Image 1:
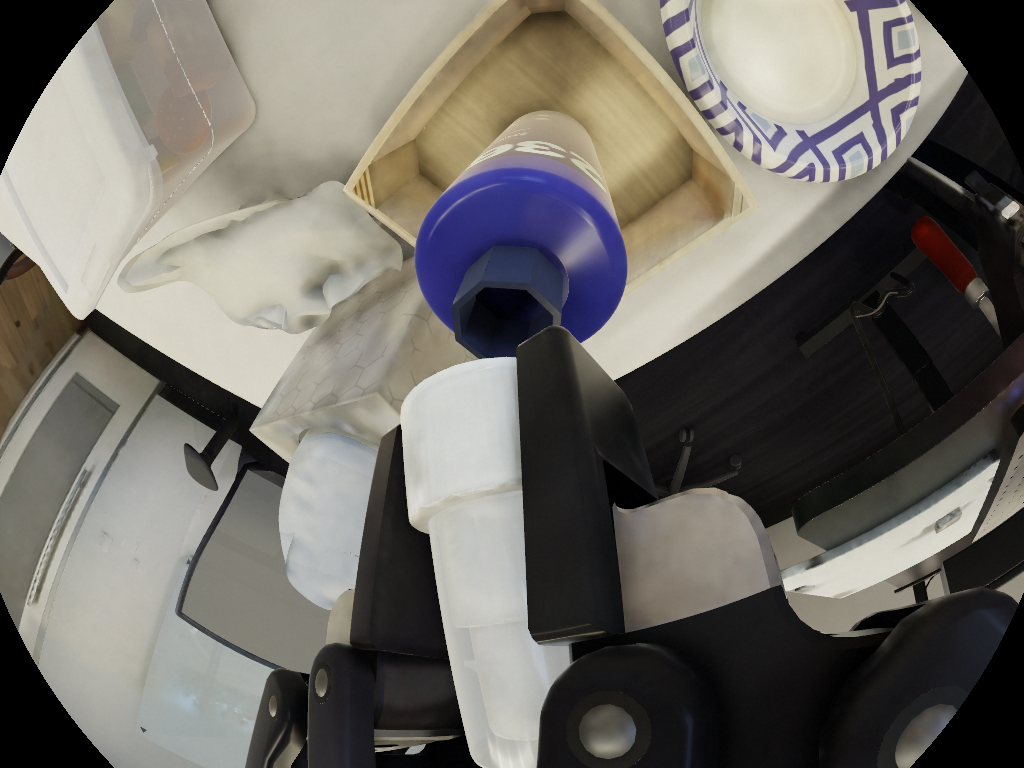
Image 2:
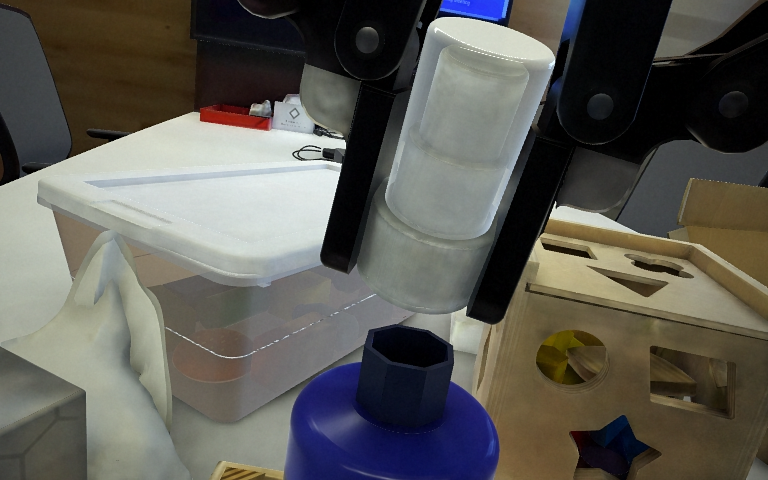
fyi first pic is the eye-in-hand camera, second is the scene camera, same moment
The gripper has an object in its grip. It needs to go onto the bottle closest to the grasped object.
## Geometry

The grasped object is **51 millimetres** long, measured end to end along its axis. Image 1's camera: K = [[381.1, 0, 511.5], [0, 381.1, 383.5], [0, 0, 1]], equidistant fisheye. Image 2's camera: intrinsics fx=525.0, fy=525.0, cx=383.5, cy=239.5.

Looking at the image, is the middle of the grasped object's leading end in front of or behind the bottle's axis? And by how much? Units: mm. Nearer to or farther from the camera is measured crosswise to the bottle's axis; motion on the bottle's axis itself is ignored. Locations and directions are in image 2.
1 mm in front
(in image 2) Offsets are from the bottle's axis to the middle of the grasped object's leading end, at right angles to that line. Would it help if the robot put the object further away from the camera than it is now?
Yes
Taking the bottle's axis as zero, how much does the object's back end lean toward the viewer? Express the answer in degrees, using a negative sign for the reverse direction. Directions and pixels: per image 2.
+20
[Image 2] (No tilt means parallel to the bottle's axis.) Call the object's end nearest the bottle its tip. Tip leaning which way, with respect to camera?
Away from the camera.
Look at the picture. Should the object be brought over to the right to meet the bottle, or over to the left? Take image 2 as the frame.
right
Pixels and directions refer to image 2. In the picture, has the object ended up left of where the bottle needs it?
Yes
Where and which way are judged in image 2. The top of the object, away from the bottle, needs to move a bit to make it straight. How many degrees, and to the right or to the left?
6° to the left
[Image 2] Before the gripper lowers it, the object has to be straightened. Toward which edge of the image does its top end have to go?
Left
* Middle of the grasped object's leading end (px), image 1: (487, 410)
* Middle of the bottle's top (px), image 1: (505, 328)
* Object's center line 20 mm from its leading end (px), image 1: (510, 534)
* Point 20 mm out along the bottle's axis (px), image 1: (487, 408)
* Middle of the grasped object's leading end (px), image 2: (417, 269)
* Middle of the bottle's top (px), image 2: (409, 345)
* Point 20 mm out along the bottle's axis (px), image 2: (424, 265)
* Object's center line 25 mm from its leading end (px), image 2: (449, 172)
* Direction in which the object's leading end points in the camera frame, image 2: [-0.21, 0.78, 0.59]
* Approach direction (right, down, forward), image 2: [-0.15, 0.95, 0.28]
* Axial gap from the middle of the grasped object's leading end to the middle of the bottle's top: 19 mm
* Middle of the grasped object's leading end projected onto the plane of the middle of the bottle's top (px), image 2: (403, 346)
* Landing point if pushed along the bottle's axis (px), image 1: (504, 334)
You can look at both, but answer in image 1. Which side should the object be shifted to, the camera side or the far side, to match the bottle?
The camera side, 2 mm.
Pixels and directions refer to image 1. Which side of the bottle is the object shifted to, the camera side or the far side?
The far side, 2 mm.
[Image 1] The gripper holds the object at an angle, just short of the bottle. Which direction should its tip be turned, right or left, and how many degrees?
Right, 19 degrees
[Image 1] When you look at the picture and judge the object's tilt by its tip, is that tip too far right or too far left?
The tip is too far left.
